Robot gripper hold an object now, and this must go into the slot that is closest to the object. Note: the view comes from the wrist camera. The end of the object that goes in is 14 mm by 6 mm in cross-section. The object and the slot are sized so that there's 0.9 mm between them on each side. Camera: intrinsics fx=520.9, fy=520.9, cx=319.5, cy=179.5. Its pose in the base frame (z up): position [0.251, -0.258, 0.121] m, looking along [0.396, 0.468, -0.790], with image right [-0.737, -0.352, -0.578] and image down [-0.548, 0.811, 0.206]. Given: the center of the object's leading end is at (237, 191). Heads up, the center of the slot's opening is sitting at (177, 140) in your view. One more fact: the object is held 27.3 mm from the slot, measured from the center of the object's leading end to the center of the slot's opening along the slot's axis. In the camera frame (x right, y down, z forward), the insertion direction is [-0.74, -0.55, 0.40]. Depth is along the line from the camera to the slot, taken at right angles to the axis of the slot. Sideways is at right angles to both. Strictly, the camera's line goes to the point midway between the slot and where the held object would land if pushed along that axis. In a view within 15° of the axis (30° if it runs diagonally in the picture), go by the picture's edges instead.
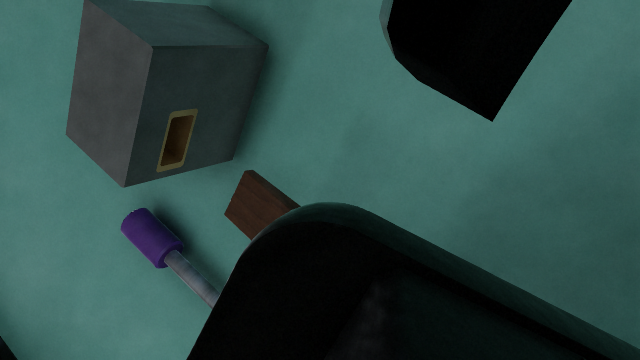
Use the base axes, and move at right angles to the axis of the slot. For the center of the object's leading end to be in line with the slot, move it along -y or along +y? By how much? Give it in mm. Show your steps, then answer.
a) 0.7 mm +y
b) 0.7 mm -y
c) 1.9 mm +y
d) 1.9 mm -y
Move toward the bottom of the picture ≈ -0.3 mm, along [0.00, 0.79, 0.61]
Move to the far side ≈ 3.5 mm, along [0.00, 0.61, -0.79]
y: -0.3 × 0.79 + 3.5 × 0.61 = 1.9 mm
Final answer: c
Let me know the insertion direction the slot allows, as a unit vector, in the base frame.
[1.00, 0.00, 0.00]
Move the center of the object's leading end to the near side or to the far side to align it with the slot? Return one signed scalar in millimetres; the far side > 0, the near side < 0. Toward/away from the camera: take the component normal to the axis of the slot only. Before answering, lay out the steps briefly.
Leading end at (237, 191), slot at (177, 140)
Gap along the axis ≈ 27.3 mm
Pushed straight in, it lands at (170, 136)
Its miss has a component of 8.0 px to the near side
Scale that way ≈ 2.32 px/mm
Offset = 8.0 / 2.32 = 3.4 mm
Final answer: +3.4
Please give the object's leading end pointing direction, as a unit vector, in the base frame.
[1.00, -0.02, 0.01]
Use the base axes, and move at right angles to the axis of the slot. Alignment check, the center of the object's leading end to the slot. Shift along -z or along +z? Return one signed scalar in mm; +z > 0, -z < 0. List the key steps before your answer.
Move toward the bottom of the picture ≈ -0.3 mm, along [0.00, 0.79, 0.61]
Move to the far side ≈ 3.5 mm, along [0.00, 0.61, -0.79]
z: -0.3 × 0.61 + 3.5 × -0.79 = -2.9 mm
Final answer: -2.9
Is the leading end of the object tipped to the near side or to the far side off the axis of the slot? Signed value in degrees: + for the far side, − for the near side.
-1
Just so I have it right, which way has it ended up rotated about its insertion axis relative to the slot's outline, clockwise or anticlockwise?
Clockwise
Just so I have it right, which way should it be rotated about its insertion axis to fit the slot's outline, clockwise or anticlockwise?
Anticlockwise
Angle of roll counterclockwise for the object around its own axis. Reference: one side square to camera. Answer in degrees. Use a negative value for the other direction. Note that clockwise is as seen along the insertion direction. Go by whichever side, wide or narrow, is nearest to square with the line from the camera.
+30
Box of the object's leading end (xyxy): [222, 168, 252, 215]
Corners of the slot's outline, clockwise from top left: (171, 117), (194, 114), (181, 161), (159, 166)
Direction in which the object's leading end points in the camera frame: [-0.74, -0.56, 0.38]
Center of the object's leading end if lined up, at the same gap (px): (243, 195)
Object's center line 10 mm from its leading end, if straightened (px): (264, 214)
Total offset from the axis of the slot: 3.5 mm
